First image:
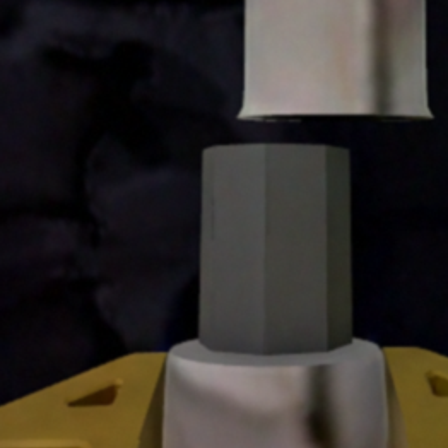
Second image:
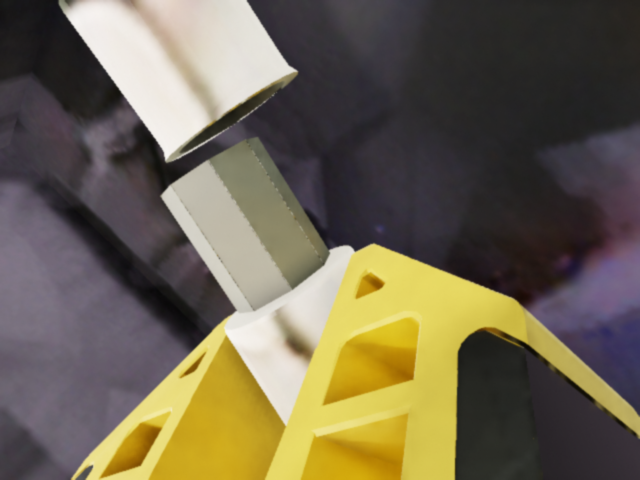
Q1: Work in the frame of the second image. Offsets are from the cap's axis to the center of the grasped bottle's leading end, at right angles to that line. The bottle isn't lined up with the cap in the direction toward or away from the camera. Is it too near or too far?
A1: Too far
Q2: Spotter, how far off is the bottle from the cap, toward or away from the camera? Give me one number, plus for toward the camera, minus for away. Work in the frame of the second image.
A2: -2.6 mm
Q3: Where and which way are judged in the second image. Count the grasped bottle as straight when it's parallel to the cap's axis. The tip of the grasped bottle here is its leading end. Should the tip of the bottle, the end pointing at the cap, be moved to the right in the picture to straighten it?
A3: No
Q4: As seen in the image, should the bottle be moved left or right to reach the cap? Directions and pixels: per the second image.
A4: Right
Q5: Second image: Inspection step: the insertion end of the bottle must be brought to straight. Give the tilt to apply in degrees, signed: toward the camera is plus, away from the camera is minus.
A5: 4°
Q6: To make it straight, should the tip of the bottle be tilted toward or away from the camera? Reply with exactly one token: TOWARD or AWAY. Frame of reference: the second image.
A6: TOWARD
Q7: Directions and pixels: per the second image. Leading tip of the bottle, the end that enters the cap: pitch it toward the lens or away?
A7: Toward the lens
